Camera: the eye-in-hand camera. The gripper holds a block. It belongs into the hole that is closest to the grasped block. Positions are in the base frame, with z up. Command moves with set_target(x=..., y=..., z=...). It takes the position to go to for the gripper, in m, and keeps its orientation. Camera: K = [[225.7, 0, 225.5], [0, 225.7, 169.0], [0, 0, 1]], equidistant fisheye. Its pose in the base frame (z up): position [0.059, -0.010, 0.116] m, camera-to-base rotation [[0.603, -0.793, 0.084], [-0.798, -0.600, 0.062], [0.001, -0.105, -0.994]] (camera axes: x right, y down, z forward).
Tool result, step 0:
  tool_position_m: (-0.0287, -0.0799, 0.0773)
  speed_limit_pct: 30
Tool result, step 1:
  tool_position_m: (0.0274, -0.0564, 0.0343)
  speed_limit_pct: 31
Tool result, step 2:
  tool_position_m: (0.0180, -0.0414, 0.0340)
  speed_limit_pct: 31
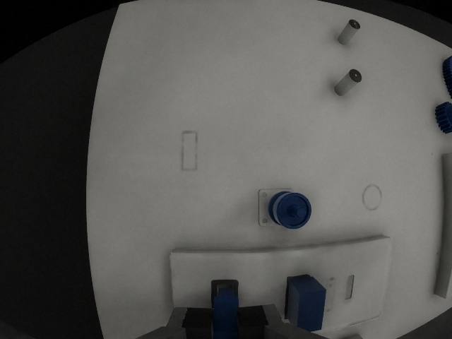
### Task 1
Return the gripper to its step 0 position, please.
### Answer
set_target(x=-0.0287, y=-0.0799, z=0.0773)

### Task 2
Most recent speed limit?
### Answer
31%

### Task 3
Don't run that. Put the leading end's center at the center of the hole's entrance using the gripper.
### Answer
set_target(x=0.0175, y=-0.0413, z=0.0309)
